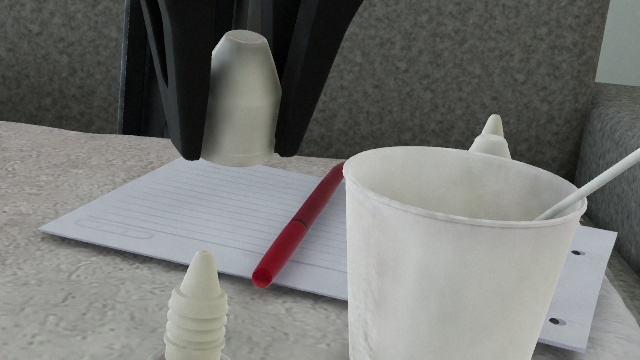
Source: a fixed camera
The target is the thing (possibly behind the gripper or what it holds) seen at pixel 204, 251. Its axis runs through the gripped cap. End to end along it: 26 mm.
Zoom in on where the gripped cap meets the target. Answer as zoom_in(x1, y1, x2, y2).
zoom_in(50, 0, 350, 300)
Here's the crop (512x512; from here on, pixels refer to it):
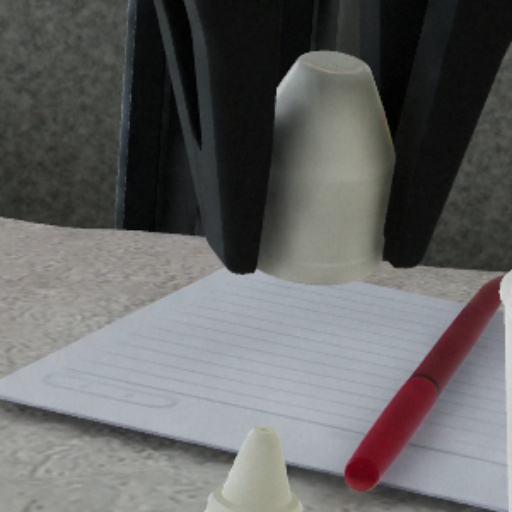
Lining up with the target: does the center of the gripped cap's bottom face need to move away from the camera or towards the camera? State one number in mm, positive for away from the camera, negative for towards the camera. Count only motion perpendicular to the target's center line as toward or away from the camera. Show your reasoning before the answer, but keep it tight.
Bottom at (306, 248), target at (263, 430)
Gap along the axis ≈ 24.8 mm
Pushed straight on, it lands at (290, 428)
Its miss has a component of 3.7 px away from the camera
Scale that way ≈ 2.76 px/mm
Offset = 3.7 / 2.76 = 1.3 mm
Answer: -1.3
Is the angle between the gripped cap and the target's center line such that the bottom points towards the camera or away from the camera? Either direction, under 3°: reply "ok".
away
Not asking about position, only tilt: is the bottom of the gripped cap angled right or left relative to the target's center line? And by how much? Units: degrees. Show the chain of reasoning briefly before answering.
Bottom at (306, 248)
20 mm back along its center line: (328, 106)
If it were straight, that would be at (320, 94)
The difference has a component of 8.1 px right
At about 8.1 px/mm, that's 8.1 / 8.1 = 1.0 mm
Its rear end leans asin(1.0 / 20) = 3° that way, so its bottom points left
Answer: 3° left
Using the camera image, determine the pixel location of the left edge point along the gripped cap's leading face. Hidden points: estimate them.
(231, 238)
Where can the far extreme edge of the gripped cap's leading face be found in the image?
(310, 213)
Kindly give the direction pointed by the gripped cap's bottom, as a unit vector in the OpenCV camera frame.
[-0.17, 0.86, 0.49]
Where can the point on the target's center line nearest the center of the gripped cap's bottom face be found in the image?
(279, 248)
